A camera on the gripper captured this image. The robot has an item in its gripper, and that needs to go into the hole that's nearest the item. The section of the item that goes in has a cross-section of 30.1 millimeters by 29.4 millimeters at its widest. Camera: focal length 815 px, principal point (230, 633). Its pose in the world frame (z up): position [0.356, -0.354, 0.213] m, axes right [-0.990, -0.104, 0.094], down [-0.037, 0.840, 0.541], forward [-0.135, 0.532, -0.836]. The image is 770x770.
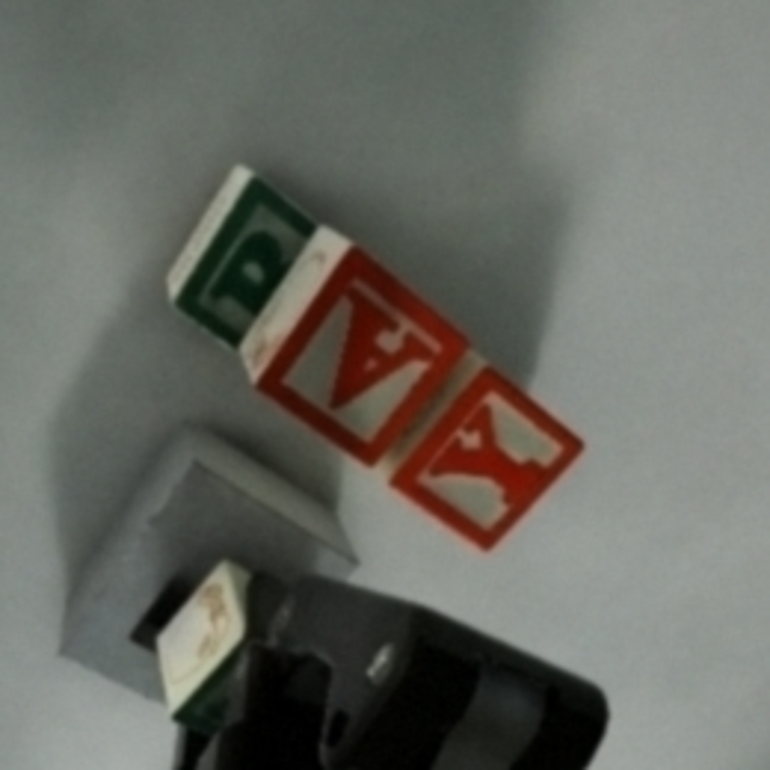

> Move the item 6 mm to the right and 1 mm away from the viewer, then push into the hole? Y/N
No. That move goes the wrong way. Tilt the item's back end 5 degrees to the left and 6 degrees toward the viewer, pivoting on its leading end. Roll it 3 degrees anticlockwise, as seen from its back end. Shift the item 6 mm to the left and 1 mm away from the viewer. Then guide it straight in.

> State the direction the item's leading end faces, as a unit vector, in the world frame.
[0.11, -0.09, -0.99]

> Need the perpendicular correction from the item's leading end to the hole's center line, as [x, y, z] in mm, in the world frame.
[5.7, 2.2, 0.0]

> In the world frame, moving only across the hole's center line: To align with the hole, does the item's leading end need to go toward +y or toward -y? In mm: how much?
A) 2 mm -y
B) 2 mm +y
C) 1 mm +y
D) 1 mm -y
B

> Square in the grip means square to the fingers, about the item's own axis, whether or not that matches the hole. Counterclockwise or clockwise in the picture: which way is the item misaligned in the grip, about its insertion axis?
clockwise
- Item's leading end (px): (233, 622)
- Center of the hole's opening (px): (210, 622)
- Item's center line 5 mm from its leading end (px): (237, 634)
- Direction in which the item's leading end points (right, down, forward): [-0.19, -0.61, 0.77]
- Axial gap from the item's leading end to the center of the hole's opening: 3 mm
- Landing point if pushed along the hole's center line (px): (232, 616)
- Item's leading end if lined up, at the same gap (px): (210, 628)
